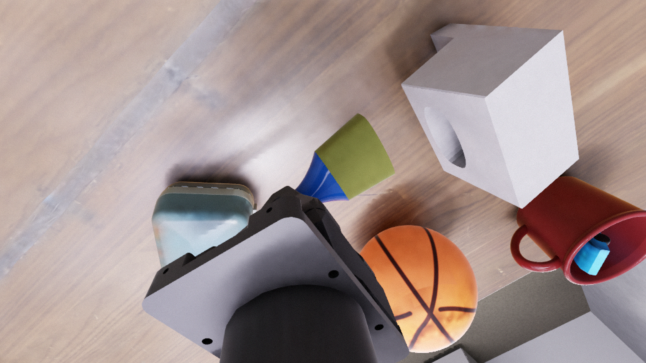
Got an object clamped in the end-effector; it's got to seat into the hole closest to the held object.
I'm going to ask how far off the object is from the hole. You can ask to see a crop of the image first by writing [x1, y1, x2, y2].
[290, 0, 510, 220]
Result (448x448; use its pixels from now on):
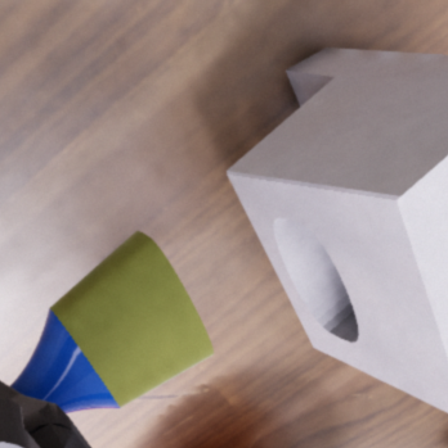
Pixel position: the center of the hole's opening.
[316, 283]
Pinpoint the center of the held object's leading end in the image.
[176, 295]
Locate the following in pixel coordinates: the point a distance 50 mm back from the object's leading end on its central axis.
[59, 381]
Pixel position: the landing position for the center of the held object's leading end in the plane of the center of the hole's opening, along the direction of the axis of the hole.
[256, 226]
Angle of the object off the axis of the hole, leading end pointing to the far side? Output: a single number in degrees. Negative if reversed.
0.0
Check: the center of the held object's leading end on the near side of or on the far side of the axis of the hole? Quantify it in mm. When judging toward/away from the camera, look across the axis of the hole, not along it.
Far side, 3.6 mm
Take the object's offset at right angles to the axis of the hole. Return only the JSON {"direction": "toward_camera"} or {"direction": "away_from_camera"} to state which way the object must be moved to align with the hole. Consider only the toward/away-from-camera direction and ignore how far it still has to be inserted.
{"direction": "toward_camera"}
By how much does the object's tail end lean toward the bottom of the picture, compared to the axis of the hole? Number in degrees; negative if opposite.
-4.7
